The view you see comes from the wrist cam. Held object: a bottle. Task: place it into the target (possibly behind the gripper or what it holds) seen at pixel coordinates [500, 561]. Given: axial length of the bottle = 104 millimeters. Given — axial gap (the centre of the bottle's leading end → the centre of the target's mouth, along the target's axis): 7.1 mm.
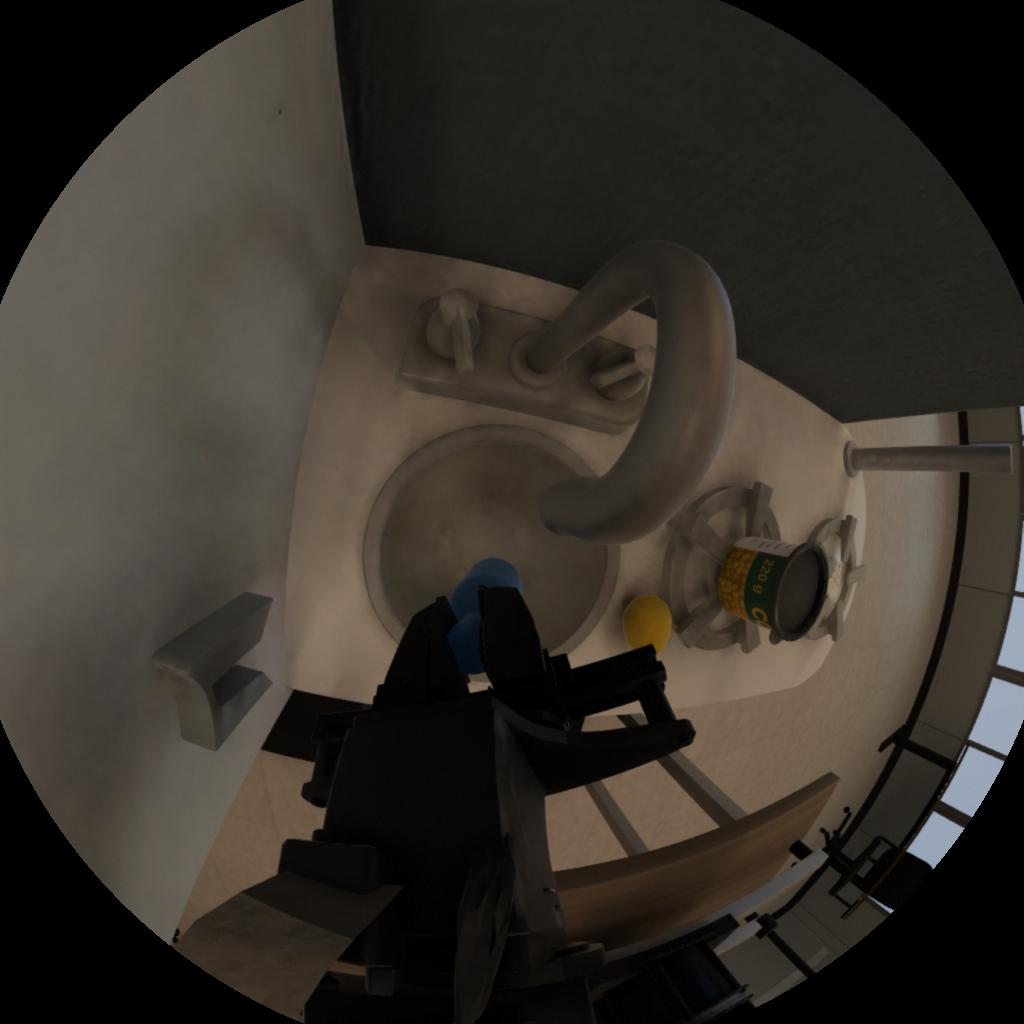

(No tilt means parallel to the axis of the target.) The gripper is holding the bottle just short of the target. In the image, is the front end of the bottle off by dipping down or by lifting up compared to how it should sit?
down

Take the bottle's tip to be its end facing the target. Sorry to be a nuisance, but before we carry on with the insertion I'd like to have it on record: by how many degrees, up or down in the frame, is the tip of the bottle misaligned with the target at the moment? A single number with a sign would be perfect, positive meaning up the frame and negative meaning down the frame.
-4°

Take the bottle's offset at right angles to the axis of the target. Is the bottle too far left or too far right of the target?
left

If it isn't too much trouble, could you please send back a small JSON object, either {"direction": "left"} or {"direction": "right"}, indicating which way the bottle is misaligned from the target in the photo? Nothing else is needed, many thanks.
{"direction": "left"}

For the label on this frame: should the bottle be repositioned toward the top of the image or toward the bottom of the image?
Top

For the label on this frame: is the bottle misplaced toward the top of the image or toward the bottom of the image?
Bottom

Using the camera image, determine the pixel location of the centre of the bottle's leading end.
[493, 585]

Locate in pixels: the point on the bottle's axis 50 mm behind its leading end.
[486, 607]

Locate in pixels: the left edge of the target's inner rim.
[379, 564]

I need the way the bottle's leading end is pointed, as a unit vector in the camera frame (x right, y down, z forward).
[0.02, 0.00, 1.00]

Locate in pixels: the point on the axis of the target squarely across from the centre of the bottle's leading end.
[502, 564]

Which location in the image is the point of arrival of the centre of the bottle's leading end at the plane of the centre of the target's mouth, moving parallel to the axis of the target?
[491, 582]
